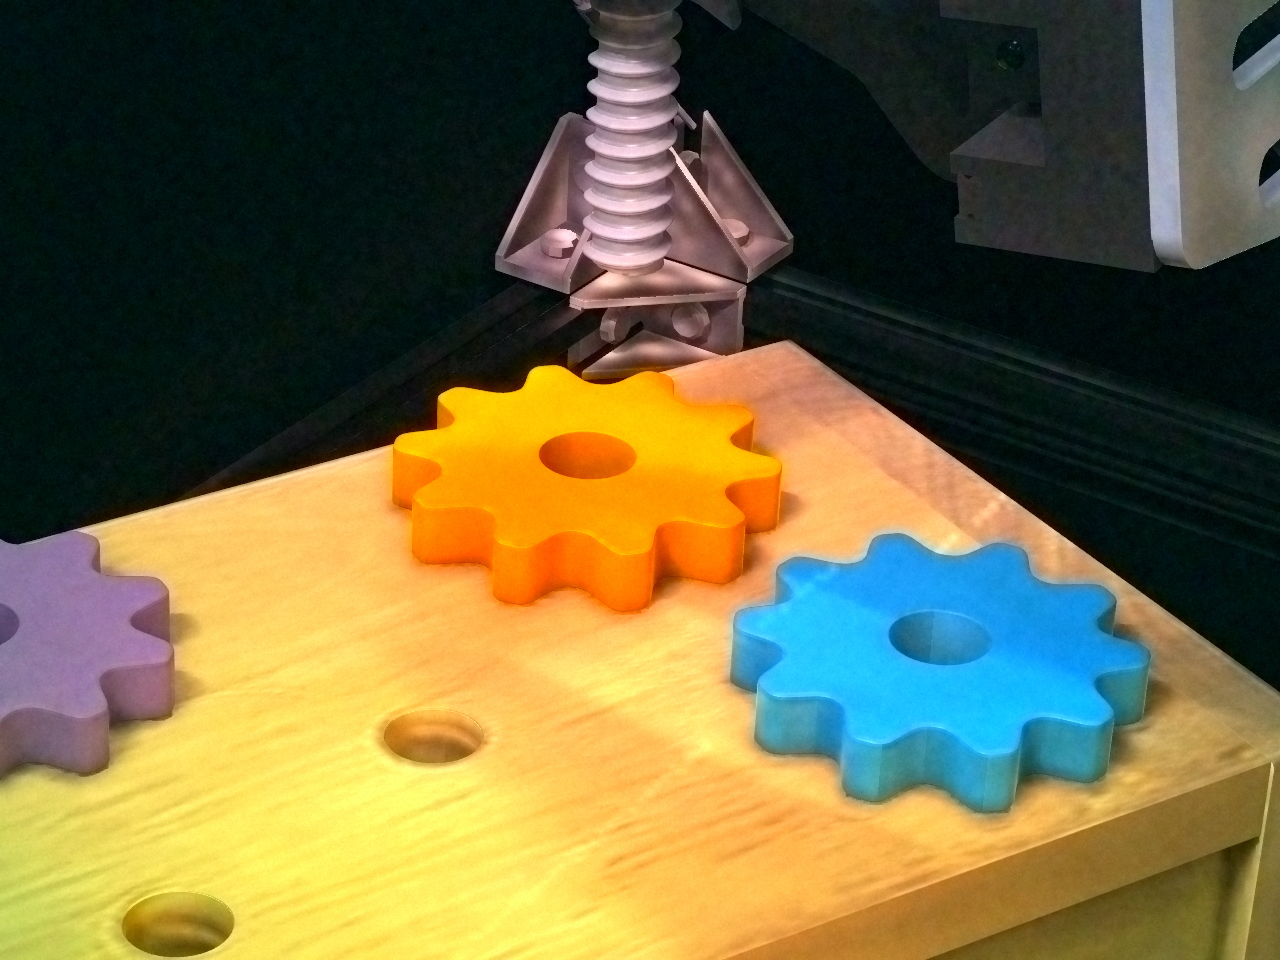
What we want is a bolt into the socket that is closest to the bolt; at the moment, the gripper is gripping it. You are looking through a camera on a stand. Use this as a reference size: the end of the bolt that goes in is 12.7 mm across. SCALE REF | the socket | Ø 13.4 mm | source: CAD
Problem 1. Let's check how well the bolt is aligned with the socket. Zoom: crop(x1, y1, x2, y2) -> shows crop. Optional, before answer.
crop(180, 10, 940, 770)
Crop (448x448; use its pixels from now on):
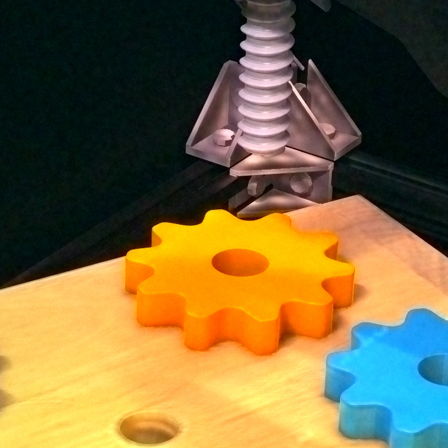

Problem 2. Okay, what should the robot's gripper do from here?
Move the bolt 4 mm left. Then guide it straight in.

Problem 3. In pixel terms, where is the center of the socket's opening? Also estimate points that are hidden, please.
(240, 262)

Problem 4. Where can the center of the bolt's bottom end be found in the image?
(261, 147)

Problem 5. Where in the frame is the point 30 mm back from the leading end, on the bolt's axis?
(265, 27)

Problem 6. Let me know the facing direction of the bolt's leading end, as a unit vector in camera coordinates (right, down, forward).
[-0.04, 0.86, 0.51]

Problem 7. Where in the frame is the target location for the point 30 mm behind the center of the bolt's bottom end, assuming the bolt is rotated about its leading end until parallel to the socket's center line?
(266, 27)

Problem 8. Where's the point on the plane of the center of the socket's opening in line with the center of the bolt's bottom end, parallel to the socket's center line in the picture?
(256, 263)
